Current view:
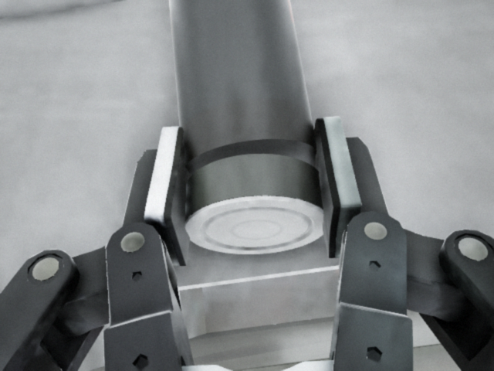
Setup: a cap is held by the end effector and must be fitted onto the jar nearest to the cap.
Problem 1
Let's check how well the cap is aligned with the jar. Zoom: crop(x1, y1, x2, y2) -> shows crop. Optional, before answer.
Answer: crop(90, 50, 370, 330)
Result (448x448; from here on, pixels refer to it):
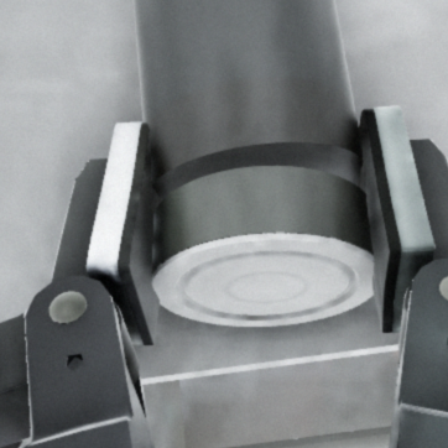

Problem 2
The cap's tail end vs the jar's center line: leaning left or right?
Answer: Left

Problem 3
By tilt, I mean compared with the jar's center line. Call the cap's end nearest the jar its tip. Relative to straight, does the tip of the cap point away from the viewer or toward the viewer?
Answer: away

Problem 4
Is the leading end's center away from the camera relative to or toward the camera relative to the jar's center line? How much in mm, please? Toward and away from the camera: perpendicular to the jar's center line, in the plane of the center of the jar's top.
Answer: Away, 0.7 mm
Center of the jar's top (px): (258, 186)
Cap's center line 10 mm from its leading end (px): (266, 274)
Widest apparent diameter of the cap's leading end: 221 px
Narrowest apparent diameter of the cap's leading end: 102 px
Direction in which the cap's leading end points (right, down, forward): [-0.04, -0.88, 0.46]
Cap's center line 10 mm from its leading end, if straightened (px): (270, 276)
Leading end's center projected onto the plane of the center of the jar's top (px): (258, 187)
